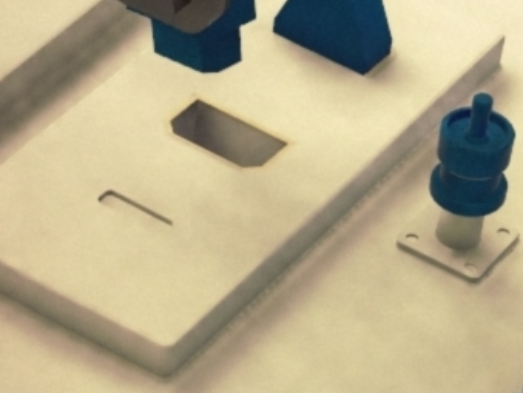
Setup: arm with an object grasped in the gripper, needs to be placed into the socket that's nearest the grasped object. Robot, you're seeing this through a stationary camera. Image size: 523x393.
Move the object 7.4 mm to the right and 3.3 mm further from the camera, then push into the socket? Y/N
No. Tilt the object's top 10° to the right and 10° nearer to the camera, pivoting on its lower end. Roll it 13° anticlockwise, as seen from its top. Then make that move, and push it straight in.

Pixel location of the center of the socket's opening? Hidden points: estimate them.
(225, 135)

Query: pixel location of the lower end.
(194, 55)

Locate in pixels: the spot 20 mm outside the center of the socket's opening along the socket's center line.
(236, 49)

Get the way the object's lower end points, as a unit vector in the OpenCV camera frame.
[0.05, 0.86, 0.51]

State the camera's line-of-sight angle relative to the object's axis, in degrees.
62°

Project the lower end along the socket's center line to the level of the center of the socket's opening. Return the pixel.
(184, 141)

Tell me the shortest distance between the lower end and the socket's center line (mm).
8.1 mm
